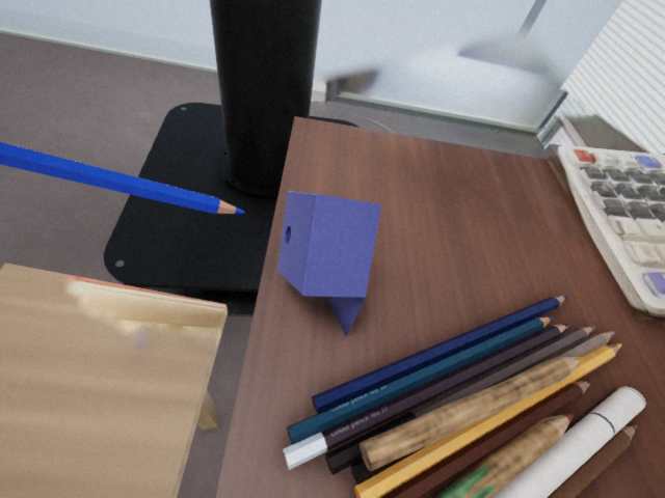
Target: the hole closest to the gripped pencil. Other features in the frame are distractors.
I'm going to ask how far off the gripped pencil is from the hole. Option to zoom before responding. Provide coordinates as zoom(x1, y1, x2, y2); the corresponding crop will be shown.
zoom(160, 140, 310, 290)
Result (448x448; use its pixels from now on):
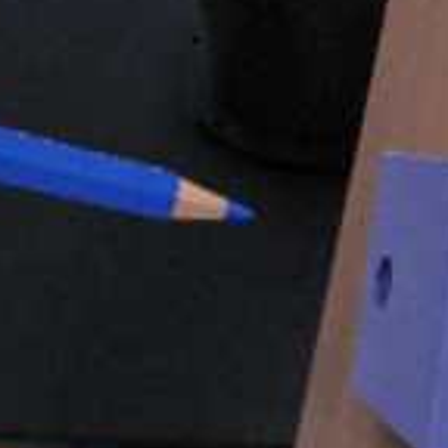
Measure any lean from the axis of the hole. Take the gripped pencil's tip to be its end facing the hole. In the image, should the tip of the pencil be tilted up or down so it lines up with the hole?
up
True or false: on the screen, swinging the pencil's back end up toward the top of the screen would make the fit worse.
True
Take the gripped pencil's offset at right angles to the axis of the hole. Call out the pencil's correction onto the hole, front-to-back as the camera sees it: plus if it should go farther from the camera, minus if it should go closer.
-7 mm
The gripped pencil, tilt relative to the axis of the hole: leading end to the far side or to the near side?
Far side
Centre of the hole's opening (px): (383, 281)
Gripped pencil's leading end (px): (251, 215)
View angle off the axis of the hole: 73°
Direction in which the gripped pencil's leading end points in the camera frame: [0.84, 0.18, 0.52]
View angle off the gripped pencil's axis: 75°
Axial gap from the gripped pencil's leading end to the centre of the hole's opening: 18 mm
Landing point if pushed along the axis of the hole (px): (375, 231)
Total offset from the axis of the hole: 10 mm
